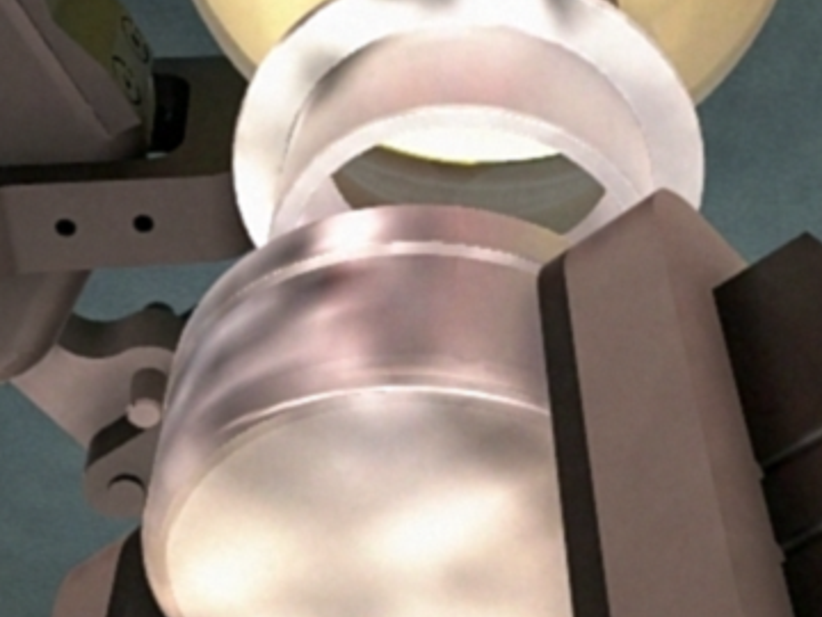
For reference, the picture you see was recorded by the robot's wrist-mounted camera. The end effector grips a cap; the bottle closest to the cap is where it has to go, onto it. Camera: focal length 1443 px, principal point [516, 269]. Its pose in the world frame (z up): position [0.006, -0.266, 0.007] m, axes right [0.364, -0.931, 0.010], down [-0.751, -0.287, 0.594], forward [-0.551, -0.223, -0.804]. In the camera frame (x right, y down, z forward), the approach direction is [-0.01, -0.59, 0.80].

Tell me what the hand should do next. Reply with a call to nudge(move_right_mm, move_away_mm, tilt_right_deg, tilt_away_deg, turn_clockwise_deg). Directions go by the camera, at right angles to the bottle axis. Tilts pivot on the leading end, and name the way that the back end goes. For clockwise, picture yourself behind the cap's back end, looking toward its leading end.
nudge(1.8, 0.0, 0, -1, 0)
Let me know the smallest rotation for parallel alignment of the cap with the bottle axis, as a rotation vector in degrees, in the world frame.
[-1, 1, 0]
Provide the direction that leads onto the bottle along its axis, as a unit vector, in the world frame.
[0.00, 0.00, -1.00]
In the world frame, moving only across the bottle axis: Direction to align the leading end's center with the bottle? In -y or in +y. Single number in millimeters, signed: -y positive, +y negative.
1.7
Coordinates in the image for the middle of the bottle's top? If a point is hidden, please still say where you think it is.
[464, 280]
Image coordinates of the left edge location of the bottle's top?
[261, 271]
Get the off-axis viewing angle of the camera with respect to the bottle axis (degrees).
36.9 degrees
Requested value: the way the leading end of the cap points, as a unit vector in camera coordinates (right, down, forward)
[-0.01, -0.61, 0.79]
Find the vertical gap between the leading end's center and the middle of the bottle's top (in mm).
11.8 mm
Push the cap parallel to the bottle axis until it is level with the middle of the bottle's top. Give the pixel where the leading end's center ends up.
[435, 280]
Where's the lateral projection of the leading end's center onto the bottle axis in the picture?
[460, 408]
